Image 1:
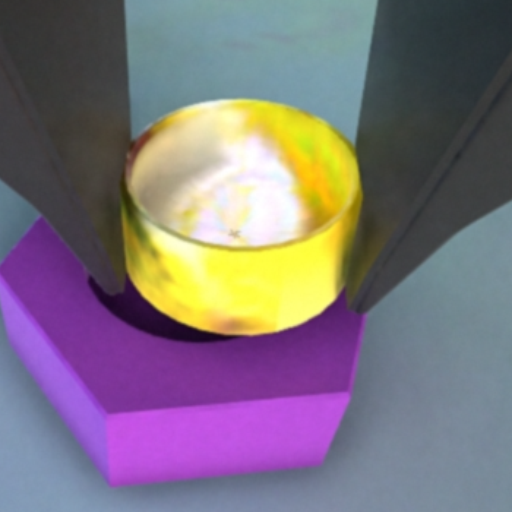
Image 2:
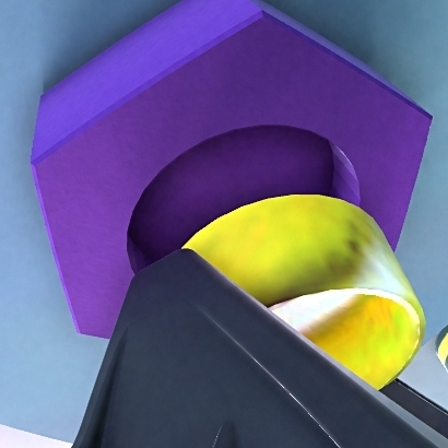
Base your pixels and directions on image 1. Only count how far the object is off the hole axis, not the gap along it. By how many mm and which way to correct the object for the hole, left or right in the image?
7.4 mm left

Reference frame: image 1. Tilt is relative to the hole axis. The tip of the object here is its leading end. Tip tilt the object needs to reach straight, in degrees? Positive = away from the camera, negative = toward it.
-4°

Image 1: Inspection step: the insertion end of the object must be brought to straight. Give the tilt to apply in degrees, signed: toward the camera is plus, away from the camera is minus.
4°

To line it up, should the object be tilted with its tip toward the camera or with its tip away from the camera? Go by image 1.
Tilt it 4° with its tip toward the camera.

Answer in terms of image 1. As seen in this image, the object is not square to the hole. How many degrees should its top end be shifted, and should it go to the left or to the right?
4 degrees, to the right

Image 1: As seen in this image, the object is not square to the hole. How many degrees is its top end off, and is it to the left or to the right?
4 degrees, to the left

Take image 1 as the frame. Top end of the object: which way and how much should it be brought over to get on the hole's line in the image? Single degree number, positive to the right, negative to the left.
4°

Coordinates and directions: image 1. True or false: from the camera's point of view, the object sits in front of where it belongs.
True
